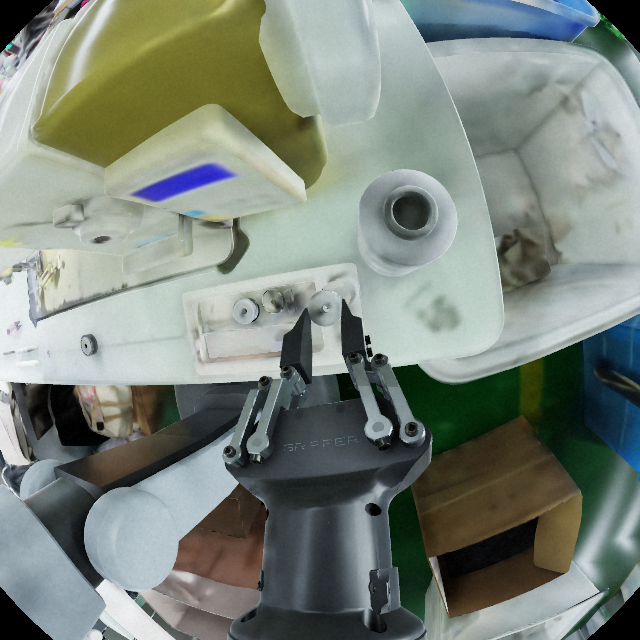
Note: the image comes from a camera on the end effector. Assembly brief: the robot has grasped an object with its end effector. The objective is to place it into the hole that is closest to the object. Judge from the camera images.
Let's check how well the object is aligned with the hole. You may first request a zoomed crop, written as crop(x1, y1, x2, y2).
crop(290, 250, 390, 350)
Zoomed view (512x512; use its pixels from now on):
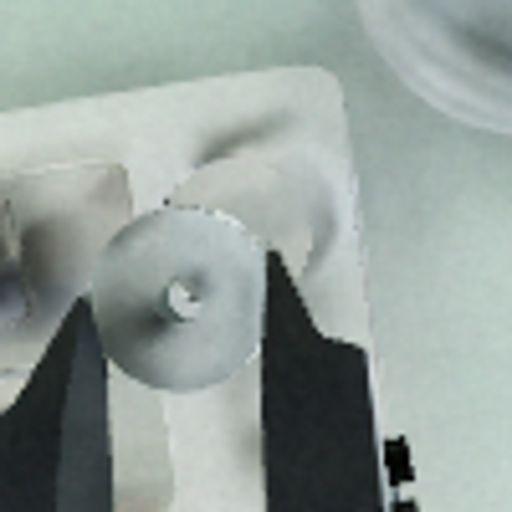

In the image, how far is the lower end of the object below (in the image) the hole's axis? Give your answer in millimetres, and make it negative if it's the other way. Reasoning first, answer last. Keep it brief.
Leading end at (190, 295), hole at (232, 237)
Gap along the axis ≈ 48.3 mm
Pushed straight in, it lands at (225, 272)
Its miss has a component of 35.7 px down in the image
Scale that way ≈ 5.65 px/mm
Offset = 35.7 / 5.65 = 6.3 mm
Answer: 6.3

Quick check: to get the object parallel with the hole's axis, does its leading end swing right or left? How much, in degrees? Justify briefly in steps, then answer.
Leading end at (190, 295)
10 mm back along its center line: (179, 300)
If it were straight, that would be at (181, 301)
The difference has a component of 1.8 px left
At about 7.2 px/mm, that's 1.8 / 7.2 = 0.2 mm
Its back end leans asin(0.2 / 10) = 1° that way, so its leading end points right
Answer: Left, 1 degree

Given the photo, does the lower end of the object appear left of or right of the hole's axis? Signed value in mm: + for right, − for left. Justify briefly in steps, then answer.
Leading end at (190, 295), hole at (232, 237)
Gap along the axis ≈ 48.3 mm
Pushed straight in, it lands at (225, 272)
Its miss has a component of 6.7 px left
Scale that way ≈ 5.63 px/mm
Offset = 6.7 / 5.63 = 1.2 mm
Answer: -1.2

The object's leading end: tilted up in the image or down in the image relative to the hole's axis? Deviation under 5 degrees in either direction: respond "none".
none
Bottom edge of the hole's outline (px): (232, 315)
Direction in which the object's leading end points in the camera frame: [0.18, -0.10, 0.98]
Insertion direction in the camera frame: [0.15, -0.13, 0.98]
